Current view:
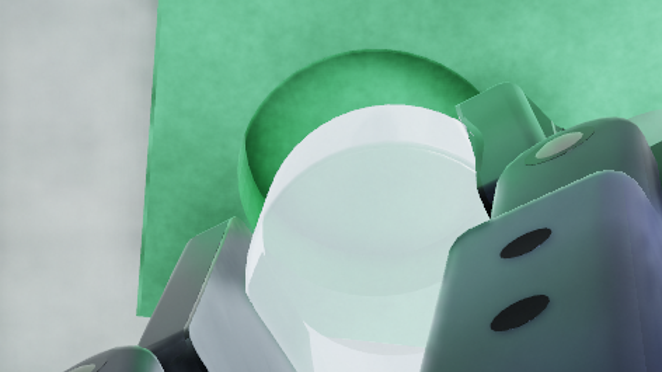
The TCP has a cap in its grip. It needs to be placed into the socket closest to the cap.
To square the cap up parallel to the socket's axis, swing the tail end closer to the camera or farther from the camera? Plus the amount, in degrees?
11 degrees farther
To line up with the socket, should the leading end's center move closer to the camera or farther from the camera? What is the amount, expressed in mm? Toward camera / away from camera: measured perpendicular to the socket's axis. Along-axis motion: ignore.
0.2 mm farther
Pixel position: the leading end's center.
[394, 233]
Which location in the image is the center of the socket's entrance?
[376, 178]
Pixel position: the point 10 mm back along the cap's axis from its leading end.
[394, 261]
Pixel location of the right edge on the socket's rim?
[513, 175]
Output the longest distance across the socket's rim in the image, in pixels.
275
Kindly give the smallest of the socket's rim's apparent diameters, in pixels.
246
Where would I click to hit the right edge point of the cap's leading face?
[525, 230]
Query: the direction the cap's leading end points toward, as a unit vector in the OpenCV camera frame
[-0.06, -0.28, 0.96]
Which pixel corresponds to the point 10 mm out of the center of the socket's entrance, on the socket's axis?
[377, 216]
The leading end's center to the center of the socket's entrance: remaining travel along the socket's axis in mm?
14.6 mm
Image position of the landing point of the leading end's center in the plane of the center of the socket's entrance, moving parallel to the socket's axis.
[392, 176]
